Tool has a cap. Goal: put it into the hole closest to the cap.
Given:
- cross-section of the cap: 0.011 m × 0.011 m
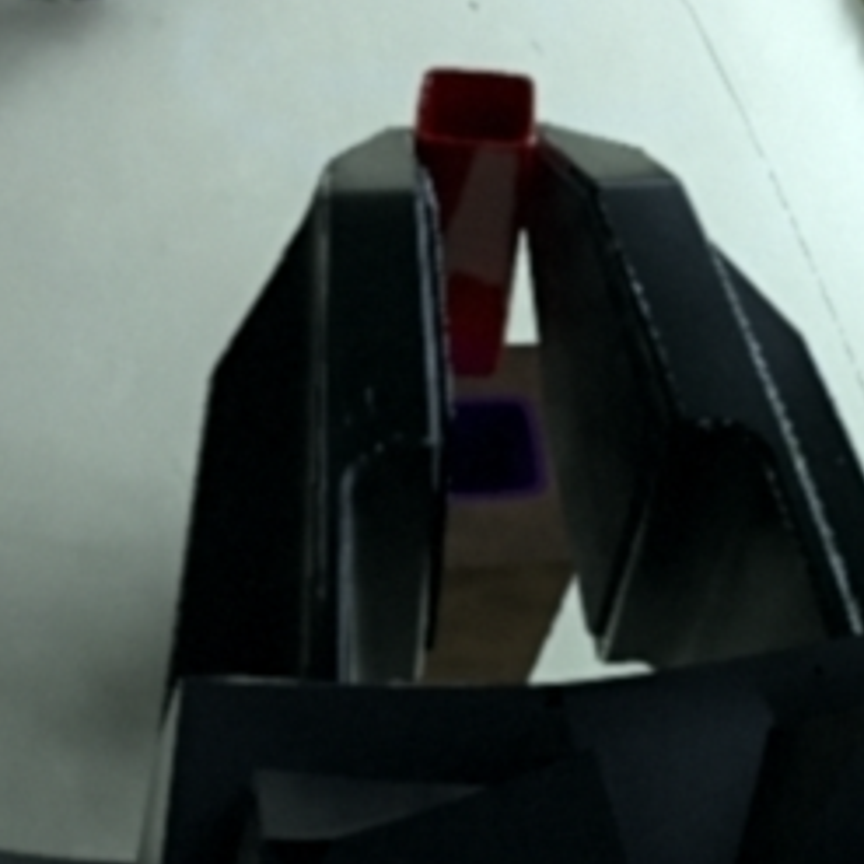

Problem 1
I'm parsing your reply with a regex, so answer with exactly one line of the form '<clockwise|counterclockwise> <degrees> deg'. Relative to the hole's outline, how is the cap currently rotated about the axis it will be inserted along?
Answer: clockwise 12 deg
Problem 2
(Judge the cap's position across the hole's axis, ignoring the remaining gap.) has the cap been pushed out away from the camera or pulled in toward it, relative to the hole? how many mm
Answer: pushed out away from the camera, 9.0 mm
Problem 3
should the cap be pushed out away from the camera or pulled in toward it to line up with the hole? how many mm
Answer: pulled in toward the camera, 9.0 mm
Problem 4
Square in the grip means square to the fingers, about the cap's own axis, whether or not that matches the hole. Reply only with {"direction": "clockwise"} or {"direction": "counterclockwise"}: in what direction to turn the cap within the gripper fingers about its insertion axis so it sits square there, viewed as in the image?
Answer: {"direction": "counterclockwise"}
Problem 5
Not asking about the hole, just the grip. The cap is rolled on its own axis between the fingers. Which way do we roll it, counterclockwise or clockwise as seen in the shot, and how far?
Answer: Counterclockwise, 10°
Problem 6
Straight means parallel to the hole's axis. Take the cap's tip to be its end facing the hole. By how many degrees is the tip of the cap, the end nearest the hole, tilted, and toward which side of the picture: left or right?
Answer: 2° to the right
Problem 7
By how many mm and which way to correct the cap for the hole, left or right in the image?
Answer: 4.4 mm right
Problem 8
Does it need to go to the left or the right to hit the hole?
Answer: right
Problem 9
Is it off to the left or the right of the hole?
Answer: left
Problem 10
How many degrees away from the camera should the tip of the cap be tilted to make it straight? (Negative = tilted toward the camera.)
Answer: -4°
